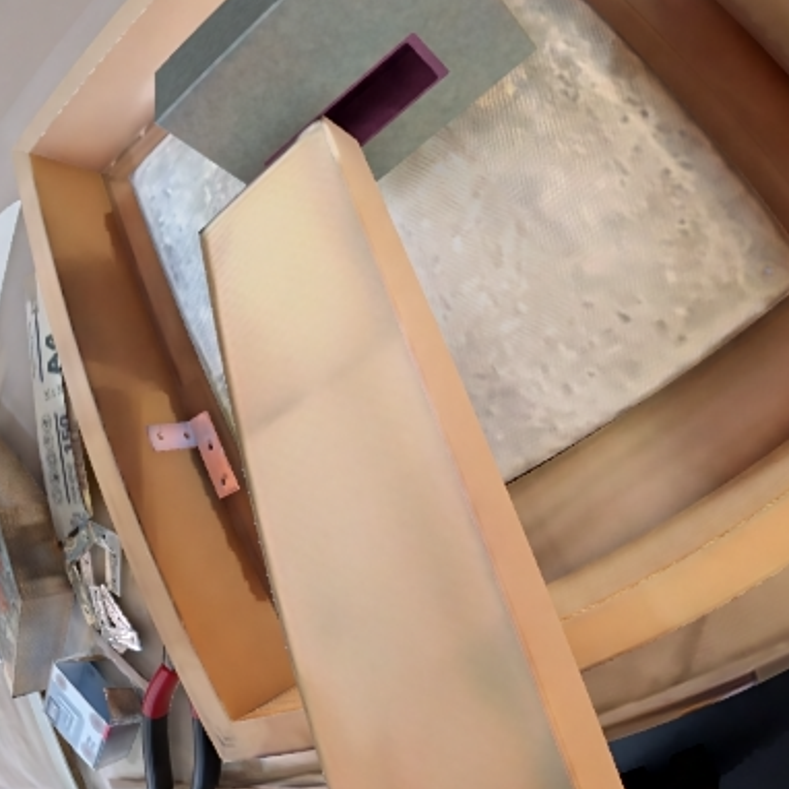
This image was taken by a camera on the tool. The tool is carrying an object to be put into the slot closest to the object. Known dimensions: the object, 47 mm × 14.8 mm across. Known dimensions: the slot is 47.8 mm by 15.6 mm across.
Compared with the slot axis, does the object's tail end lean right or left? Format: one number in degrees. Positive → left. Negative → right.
-1
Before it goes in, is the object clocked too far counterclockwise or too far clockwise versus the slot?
counterclockwise
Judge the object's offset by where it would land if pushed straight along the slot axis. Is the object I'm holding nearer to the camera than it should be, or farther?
It's farther than it should be.
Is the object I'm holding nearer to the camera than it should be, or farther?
It's farther than it should be.
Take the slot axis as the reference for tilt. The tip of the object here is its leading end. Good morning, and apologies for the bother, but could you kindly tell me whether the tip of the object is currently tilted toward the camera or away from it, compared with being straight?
Toward
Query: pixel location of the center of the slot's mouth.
x=356, y=117
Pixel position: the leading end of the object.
x=275, y=187
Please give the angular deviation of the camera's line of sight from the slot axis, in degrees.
37
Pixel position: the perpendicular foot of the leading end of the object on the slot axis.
x=366, y=140
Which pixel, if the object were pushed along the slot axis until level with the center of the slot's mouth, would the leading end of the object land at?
x=269, y=163
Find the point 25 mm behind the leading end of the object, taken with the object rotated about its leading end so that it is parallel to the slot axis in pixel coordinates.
x=292, y=255
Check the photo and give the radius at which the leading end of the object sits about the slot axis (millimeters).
26.7
